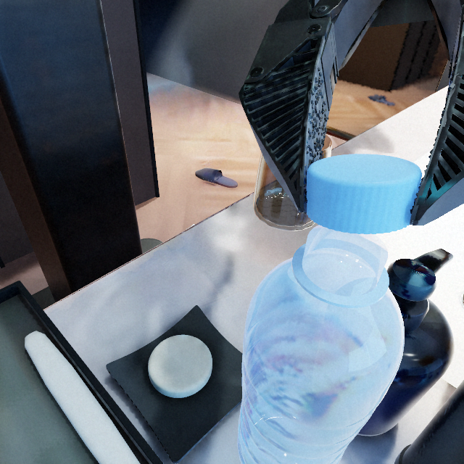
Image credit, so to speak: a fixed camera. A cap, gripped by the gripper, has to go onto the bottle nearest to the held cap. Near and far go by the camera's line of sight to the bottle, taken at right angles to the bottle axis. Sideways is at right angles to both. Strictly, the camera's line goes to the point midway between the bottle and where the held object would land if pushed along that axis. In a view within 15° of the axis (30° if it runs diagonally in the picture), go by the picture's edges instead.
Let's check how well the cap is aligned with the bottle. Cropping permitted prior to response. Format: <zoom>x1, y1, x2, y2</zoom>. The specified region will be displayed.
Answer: <zoom>260, 130, 430, 300</zoom>
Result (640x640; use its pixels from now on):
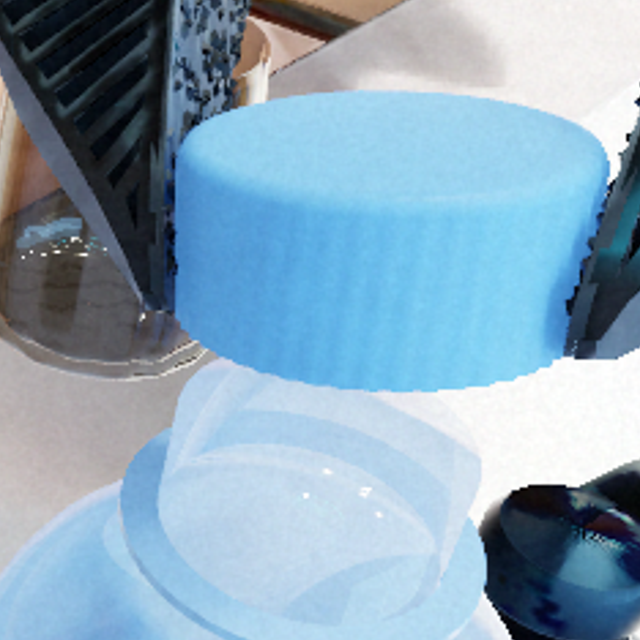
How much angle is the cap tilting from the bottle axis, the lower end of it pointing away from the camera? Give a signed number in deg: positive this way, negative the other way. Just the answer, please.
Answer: -8
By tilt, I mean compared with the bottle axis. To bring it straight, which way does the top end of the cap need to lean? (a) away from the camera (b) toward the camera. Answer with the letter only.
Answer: b
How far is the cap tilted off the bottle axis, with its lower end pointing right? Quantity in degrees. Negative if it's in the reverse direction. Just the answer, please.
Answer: 11
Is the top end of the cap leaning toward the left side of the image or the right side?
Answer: Left side
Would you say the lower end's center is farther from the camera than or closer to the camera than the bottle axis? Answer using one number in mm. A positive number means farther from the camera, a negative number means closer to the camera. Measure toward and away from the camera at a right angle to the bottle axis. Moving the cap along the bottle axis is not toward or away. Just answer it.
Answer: 0.4
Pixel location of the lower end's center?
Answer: (369, 307)
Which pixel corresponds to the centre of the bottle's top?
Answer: (326, 433)
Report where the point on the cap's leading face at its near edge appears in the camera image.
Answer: (337, 389)
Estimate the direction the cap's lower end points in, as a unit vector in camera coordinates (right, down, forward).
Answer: [0.08, 0.90, 0.43]
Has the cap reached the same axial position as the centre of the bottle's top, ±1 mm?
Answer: No
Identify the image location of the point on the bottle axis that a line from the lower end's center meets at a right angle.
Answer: (365, 309)
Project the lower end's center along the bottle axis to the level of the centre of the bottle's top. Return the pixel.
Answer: (330, 432)
